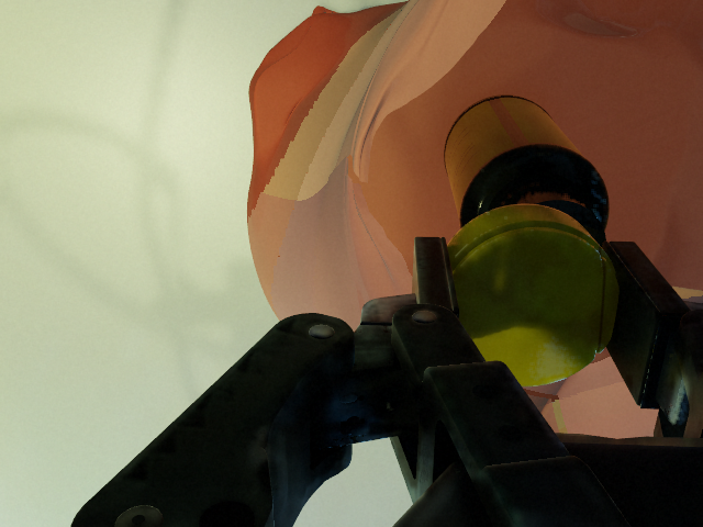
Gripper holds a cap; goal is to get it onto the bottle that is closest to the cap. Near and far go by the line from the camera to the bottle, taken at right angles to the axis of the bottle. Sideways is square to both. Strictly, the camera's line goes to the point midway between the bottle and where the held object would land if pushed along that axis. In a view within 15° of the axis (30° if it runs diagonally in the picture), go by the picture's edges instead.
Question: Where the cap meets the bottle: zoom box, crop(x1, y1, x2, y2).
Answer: crop(303, 30, 703, 430)
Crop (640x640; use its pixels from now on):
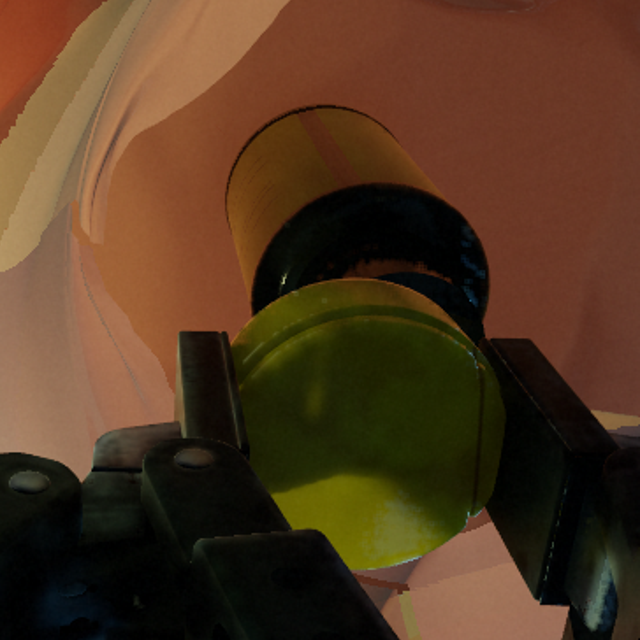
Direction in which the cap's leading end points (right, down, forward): [0.03, -0.42, 0.91]
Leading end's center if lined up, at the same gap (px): (457, 469)

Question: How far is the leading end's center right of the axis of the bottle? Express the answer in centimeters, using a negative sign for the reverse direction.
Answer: -1.14

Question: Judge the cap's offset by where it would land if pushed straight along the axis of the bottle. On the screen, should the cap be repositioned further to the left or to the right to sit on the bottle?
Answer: It should be repositioned further to the right.
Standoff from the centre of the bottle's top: 4.38 cm
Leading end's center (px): (343, 401)

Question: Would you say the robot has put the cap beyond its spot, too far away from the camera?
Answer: No

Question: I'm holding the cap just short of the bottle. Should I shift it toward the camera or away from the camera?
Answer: I should shift it away from the camera.
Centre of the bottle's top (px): (397, 352)
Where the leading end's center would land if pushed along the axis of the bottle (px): (303, 294)
